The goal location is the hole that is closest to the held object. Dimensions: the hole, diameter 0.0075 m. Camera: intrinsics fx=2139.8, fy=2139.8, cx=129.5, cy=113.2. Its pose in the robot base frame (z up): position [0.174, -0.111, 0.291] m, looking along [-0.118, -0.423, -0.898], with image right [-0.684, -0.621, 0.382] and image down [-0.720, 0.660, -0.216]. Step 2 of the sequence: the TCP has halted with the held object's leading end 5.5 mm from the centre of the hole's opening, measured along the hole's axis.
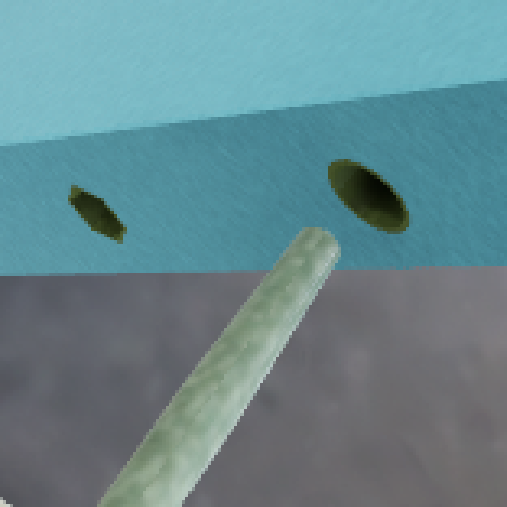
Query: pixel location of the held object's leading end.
[324, 237]

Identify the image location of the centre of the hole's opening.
[368, 196]

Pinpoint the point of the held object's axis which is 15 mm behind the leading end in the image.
[244, 353]

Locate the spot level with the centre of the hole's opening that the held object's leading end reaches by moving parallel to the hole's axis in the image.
[361, 194]

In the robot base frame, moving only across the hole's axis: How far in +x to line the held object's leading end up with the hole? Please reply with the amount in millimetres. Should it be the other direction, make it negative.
0

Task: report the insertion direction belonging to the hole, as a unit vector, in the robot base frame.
[0.00, -1.00, 0.00]

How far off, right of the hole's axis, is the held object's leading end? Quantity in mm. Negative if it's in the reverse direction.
-1

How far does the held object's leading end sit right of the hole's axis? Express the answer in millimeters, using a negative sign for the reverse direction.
-1

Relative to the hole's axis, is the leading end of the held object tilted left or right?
left

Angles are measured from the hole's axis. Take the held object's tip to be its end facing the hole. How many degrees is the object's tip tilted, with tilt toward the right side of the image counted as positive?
-4°

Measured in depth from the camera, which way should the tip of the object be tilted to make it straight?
Toward the camera

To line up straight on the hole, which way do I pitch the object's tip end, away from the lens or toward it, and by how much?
Toward the lens, 14°

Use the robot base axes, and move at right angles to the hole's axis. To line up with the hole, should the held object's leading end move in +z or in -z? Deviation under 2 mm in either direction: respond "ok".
ok

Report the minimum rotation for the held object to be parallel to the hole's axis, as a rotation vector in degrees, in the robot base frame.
[-15, 0, -1]

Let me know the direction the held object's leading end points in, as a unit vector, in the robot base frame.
[0.01, -0.97, -0.26]
